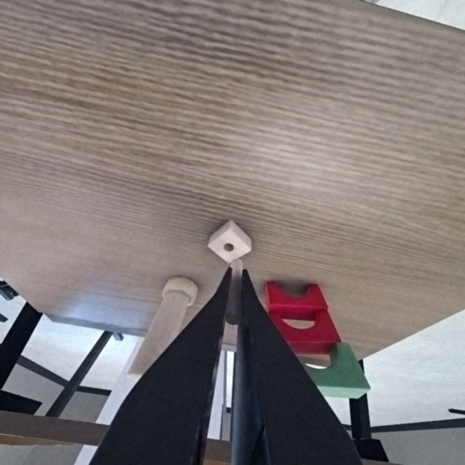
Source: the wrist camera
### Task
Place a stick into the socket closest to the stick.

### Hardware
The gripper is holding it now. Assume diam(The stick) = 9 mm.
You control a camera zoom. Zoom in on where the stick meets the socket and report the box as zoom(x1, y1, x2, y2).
zoom(190, 230, 290, 330)
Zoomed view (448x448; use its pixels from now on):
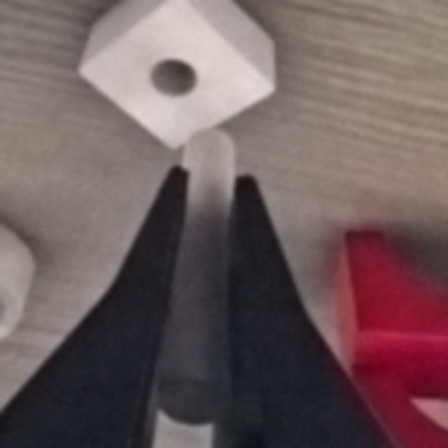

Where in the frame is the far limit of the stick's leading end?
[207, 165]

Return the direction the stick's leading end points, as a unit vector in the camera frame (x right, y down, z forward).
[0.07, -0.45, 0.89]

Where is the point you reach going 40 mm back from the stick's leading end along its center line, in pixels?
[197, 339]

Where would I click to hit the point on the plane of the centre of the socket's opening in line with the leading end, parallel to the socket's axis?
[213, 88]

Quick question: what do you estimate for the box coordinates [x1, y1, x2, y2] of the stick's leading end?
[185, 126, 234, 166]

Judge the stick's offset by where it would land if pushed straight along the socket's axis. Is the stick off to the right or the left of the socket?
It's off to the right.

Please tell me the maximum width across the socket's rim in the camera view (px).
47 px

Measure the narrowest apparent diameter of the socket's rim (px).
35 px

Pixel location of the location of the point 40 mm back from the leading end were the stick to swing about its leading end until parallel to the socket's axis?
[194, 363]

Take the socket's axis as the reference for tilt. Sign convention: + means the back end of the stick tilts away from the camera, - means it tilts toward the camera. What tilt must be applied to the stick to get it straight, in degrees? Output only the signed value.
+8

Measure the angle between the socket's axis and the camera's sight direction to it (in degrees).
41°

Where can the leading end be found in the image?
[209, 146]

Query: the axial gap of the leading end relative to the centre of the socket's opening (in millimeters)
16.1 mm

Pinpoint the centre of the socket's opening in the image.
[173, 79]
